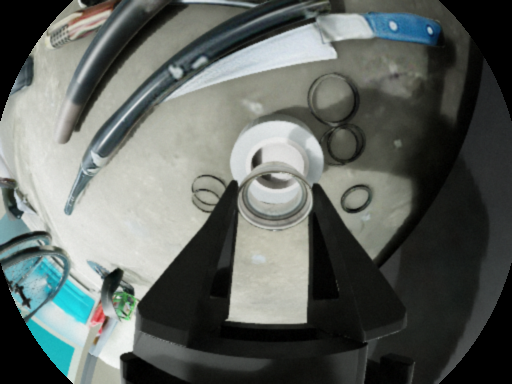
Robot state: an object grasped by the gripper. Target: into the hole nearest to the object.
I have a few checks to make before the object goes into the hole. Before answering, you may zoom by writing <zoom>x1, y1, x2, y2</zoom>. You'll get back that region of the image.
<zoom>230, 120, 350, 240</zoom>
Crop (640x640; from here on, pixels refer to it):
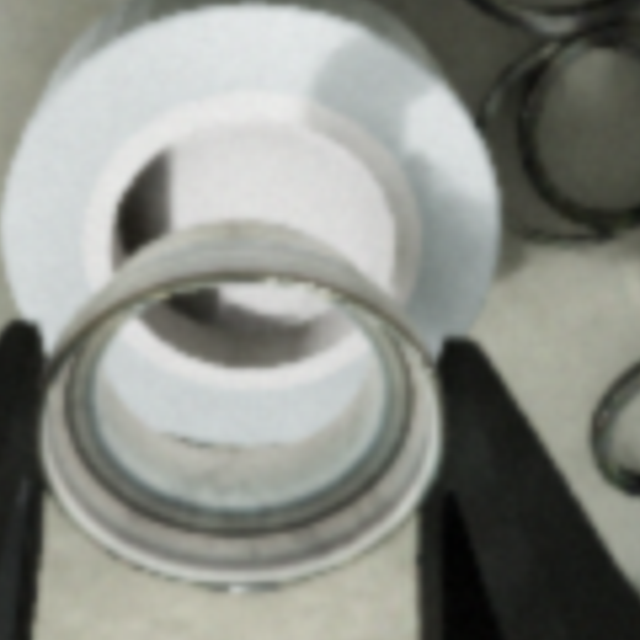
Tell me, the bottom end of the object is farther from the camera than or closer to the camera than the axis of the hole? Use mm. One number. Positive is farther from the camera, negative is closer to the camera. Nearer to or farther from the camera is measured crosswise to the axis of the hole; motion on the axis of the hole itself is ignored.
-5
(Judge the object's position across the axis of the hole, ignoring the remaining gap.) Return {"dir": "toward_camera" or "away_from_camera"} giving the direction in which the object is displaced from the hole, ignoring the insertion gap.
{"dir": "toward_camera"}
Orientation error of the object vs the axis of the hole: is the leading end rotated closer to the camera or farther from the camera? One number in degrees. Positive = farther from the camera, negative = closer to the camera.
-1
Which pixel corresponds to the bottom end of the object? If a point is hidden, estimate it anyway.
(237, 350)
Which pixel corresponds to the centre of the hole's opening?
(252, 253)
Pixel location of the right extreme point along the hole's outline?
(394, 250)
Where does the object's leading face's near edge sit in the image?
(232, 216)
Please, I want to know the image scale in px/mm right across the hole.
7.0
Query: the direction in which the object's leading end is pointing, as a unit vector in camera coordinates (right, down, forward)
[0.06, -0.61, 0.79]
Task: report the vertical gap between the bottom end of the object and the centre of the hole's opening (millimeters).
31 mm
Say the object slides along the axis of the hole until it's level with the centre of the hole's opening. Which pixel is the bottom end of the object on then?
(235, 221)
